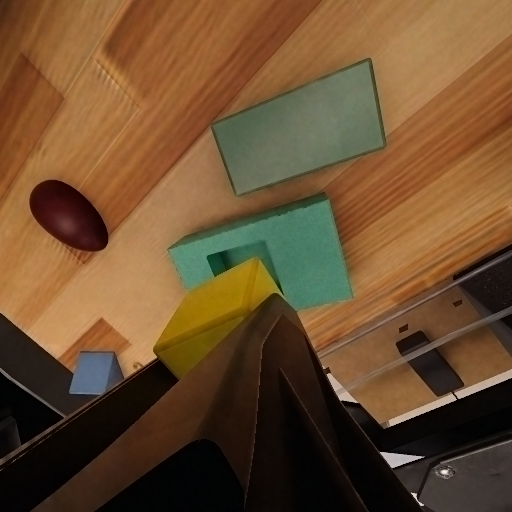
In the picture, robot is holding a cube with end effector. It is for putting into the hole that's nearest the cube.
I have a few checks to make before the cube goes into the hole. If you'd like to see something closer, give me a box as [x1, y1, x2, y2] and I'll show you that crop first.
[180, 170, 410, 400]
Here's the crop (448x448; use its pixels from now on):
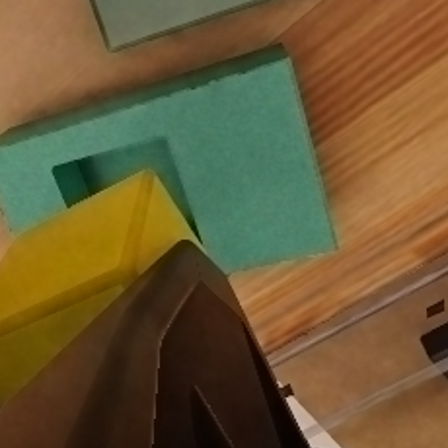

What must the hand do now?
Tilt the cube's rear end 4° left and 2° toward the camera, pivoting on its leading end. Twist it 12° clockwise, as seen from its rear end. Move the cube 4.2 mm left and 10.2 mm away from the camera. Then slide it straight in.

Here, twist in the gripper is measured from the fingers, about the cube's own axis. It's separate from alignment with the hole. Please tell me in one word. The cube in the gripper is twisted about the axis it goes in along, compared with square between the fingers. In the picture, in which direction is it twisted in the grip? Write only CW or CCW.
CW

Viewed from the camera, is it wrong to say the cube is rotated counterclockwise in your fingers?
Yes
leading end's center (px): [126, 265]
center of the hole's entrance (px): [127, 208]
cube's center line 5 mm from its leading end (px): [122, 283]
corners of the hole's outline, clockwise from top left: [49, 167], [164, 134], [204, 249], [95, 274]
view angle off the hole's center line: 28°
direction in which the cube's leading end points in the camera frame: [0.10, -0.41, 0.90]
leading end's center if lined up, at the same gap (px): [87, 300]
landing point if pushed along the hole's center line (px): [156, 180]
